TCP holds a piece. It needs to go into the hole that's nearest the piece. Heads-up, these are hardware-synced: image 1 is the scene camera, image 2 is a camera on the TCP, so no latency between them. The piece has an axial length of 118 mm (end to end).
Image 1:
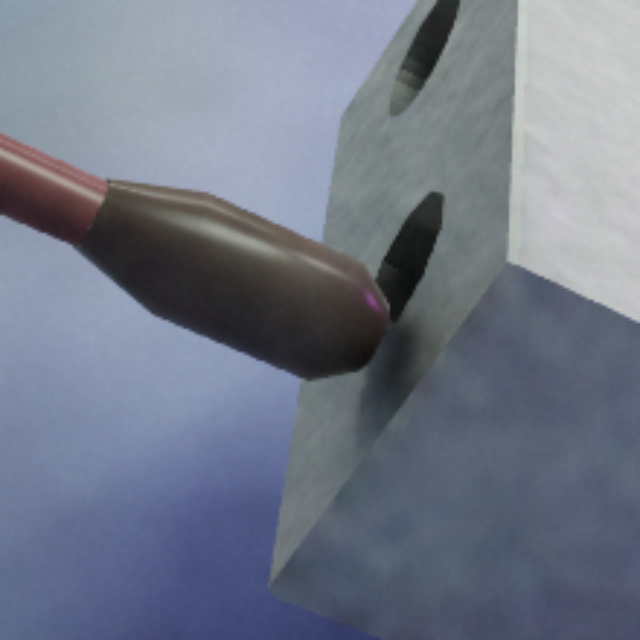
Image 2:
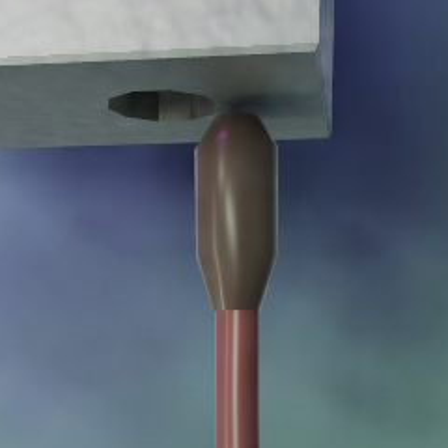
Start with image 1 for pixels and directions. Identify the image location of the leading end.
x=372, y=337

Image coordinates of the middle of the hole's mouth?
x=401, y=268

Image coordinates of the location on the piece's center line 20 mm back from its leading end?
x=91, y=214

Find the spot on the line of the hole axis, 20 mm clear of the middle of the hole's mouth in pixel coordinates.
x=134, y=145

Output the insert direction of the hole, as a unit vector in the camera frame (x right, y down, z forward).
[0.83, 0.42, 0.38]

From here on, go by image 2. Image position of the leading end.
x=236, y=118

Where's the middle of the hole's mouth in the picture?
x=163, y=106

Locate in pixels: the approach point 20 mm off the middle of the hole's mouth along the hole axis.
x=165, y=299

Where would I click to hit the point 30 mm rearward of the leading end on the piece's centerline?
x=237, y=402

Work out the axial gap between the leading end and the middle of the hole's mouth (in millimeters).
1.3 mm

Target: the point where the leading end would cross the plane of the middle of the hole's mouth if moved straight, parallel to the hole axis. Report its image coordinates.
x=236, y=105

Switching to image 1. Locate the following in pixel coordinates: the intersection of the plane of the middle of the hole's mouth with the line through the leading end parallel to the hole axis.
x=389, y=344

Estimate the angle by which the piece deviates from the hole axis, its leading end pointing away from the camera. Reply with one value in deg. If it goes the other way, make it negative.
0

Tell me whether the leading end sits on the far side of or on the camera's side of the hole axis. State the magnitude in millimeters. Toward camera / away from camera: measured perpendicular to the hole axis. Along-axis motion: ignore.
camera's side, 5.8 mm

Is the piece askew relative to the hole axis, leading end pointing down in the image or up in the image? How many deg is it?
0 deg

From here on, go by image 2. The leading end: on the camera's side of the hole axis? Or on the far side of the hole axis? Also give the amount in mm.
camera's side, 0.6 mm

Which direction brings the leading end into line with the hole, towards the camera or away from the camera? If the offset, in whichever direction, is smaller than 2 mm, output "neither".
neither

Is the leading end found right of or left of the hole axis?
right
